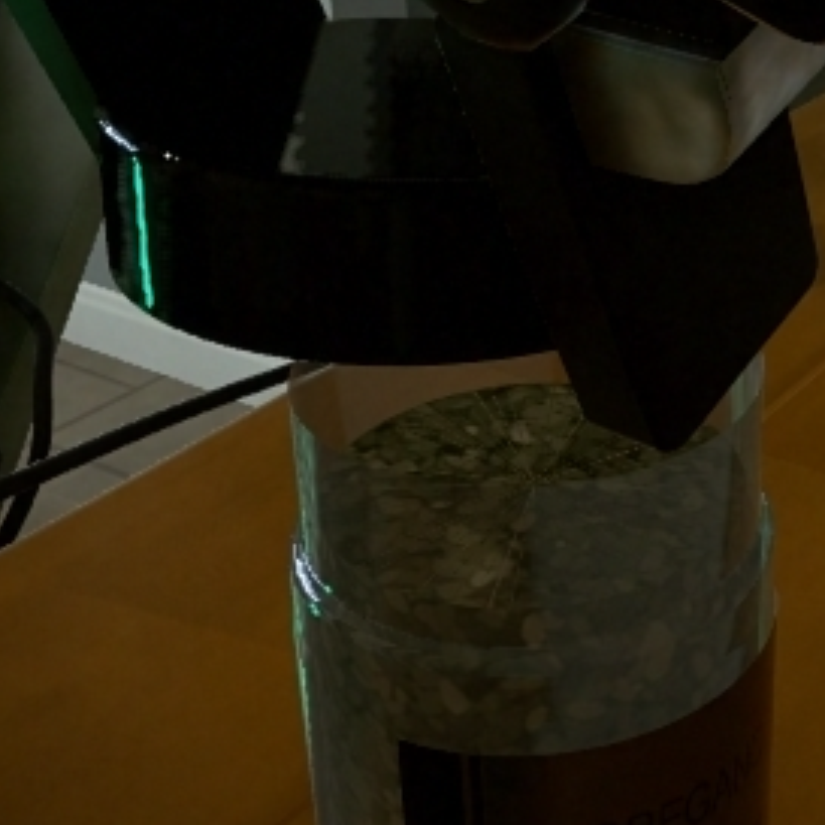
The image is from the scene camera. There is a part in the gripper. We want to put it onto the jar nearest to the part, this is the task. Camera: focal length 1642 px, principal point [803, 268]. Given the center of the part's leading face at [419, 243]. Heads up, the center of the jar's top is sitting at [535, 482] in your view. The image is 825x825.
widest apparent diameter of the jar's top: 434 px
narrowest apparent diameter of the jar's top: 227 px
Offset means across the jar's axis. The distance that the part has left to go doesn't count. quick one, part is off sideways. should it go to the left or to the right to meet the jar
to the right
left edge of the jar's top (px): [314, 499]
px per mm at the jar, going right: 11.6
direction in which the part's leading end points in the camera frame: [-0.07, 0.92, 0.38]
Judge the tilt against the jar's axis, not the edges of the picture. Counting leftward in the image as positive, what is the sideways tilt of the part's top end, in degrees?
-2°
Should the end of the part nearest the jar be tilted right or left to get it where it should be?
right
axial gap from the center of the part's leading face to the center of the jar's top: 24.4 mm
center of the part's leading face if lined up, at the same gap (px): [525, 224]
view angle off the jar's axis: 58 degrees
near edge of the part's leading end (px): [416, 369]
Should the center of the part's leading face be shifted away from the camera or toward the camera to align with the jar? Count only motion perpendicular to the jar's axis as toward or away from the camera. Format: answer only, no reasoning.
away
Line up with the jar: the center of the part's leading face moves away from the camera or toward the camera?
away
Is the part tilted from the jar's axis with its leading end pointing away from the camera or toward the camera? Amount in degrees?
toward, 2 degrees
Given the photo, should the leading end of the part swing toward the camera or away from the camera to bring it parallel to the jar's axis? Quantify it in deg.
away, 2 degrees
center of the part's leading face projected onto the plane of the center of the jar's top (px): [437, 508]
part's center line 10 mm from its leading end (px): [417, 121]
